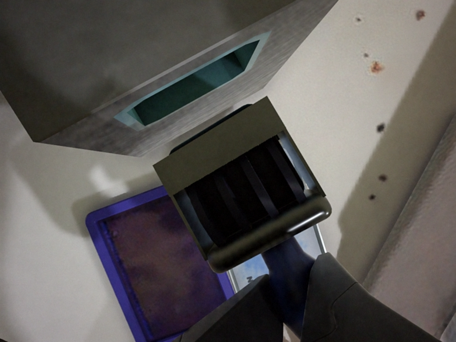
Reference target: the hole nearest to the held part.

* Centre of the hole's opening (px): (195, 88)
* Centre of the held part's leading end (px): (211, 129)
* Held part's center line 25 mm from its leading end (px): (247, 193)
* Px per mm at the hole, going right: 3.0
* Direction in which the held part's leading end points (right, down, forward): [-0.49, -0.87, 0.08]
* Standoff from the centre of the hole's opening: 14 mm
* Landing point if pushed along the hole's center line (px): (189, 91)
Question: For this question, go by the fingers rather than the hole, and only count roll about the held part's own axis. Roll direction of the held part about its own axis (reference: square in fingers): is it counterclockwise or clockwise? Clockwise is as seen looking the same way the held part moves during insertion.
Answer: Clockwise
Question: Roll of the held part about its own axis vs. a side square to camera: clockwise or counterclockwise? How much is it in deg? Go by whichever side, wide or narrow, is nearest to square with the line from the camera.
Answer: 6 degrees counterclockwise
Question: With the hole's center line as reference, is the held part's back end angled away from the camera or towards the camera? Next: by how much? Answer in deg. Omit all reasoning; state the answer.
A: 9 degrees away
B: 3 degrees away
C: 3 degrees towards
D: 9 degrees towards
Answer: D
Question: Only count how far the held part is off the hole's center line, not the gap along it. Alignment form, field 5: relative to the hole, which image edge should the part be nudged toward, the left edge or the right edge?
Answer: Right edge
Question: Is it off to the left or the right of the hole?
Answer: left
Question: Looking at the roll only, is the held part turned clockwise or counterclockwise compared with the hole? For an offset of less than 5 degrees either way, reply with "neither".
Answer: Counterclockwise
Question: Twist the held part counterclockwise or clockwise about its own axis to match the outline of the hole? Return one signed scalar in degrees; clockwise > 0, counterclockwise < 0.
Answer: +12
